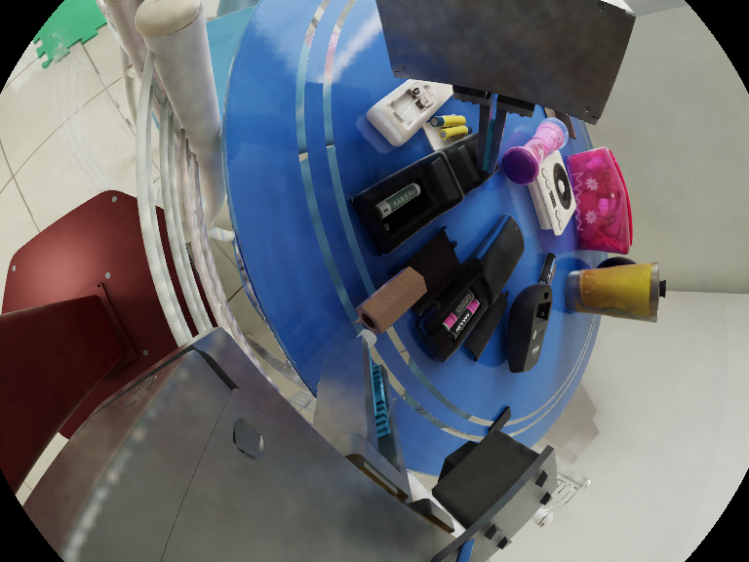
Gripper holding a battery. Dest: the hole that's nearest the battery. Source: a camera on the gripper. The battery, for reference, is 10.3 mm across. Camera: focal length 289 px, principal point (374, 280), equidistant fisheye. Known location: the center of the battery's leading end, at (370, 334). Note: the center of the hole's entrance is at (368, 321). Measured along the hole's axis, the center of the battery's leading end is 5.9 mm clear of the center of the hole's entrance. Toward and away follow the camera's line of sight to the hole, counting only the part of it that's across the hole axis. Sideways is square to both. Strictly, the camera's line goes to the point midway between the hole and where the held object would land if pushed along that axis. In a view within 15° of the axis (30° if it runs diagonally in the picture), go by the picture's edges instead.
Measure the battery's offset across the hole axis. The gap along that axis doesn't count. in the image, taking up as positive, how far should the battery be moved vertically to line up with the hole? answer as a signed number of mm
+7 mm
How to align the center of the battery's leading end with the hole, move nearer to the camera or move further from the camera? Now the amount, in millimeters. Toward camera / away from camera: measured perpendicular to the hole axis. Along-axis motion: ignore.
further, 5 mm
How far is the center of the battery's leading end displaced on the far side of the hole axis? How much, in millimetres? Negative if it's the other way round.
-5
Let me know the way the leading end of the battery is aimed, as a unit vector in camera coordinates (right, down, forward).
[0.52, -0.58, 0.63]
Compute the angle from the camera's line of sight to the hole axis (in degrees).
71°
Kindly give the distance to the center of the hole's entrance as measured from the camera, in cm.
17.3 cm
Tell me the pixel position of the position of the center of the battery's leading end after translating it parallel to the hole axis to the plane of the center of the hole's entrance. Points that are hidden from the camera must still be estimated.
(377, 327)
